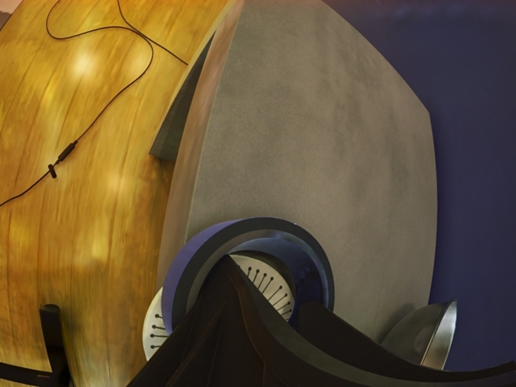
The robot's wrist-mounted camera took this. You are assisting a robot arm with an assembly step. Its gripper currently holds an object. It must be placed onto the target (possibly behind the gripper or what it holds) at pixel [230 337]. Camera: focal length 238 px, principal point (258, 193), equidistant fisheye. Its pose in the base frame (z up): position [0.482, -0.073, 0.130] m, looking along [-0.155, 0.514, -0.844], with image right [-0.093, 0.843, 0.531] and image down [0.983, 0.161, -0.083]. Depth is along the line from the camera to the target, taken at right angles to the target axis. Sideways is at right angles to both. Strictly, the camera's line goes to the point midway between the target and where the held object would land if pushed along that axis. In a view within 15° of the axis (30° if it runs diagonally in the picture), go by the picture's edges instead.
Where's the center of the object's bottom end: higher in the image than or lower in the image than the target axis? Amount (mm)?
22.5 mm higher

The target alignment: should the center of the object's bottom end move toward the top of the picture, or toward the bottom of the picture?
Down

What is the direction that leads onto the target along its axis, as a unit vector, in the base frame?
[0.00, 0.00, -1.00]

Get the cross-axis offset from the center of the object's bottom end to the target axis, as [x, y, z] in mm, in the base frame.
[26.1, -3.7, 0.0]

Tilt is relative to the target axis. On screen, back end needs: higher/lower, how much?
Lower, 4°

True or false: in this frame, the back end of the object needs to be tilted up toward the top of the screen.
False

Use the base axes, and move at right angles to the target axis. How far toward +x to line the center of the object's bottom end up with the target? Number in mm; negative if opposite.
26.1

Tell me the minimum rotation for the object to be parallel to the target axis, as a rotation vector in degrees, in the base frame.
[0, 5, 0]

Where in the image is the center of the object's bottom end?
(245, 302)

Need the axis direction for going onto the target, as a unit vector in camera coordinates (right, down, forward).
[-0.53, 0.08, 0.84]

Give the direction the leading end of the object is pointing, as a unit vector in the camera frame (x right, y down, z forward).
[-0.54, 0.16, 0.83]

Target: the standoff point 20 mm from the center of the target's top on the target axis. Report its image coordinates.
(247, 352)

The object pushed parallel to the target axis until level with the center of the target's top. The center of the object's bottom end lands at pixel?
(239, 298)
